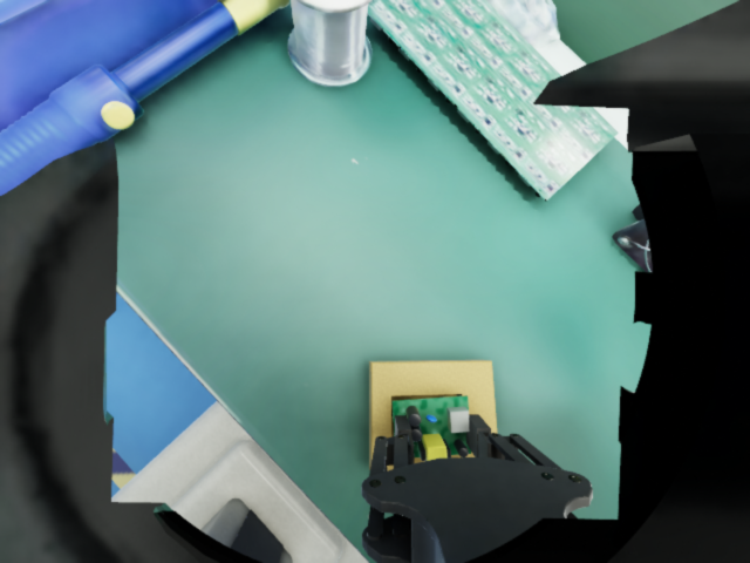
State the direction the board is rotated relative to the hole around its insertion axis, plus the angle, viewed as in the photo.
counterclockwise, 4°

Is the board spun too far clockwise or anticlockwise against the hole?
anticlockwise

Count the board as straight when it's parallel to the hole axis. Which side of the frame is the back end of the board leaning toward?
Left

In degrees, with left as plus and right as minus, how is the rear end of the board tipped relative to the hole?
+6°

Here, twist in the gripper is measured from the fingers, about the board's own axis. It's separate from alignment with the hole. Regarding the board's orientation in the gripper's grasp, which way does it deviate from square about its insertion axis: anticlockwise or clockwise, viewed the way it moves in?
Anticlockwise

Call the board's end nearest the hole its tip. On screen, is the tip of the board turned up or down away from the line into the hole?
up

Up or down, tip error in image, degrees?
Up 10°

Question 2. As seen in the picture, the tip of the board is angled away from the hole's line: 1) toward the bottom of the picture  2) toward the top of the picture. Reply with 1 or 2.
2
